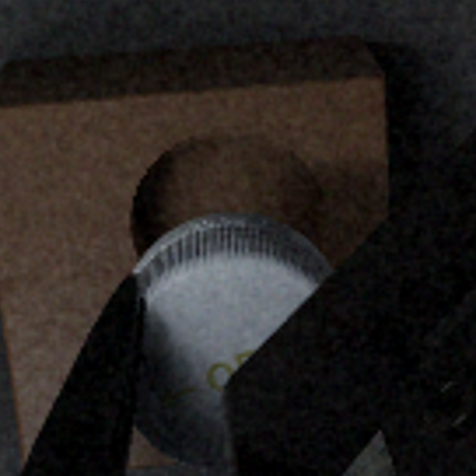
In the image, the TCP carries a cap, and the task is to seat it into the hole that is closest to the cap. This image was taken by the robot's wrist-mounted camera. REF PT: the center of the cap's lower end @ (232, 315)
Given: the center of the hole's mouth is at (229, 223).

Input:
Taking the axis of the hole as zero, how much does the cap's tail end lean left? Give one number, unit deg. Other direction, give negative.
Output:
-0.5

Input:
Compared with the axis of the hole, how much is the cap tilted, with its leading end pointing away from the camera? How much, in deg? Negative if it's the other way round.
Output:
+4.2

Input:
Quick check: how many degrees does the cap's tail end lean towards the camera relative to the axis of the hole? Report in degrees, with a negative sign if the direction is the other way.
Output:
+4.2
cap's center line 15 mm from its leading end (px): (236, 367)
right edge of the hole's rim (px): (326, 217)
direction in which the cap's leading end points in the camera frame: [-0.08, -0.18, 0.98]
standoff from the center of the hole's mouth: 31.1 mm
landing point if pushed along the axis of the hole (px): (227, 224)
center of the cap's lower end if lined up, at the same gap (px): (234, 314)
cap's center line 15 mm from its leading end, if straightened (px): (235, 375)
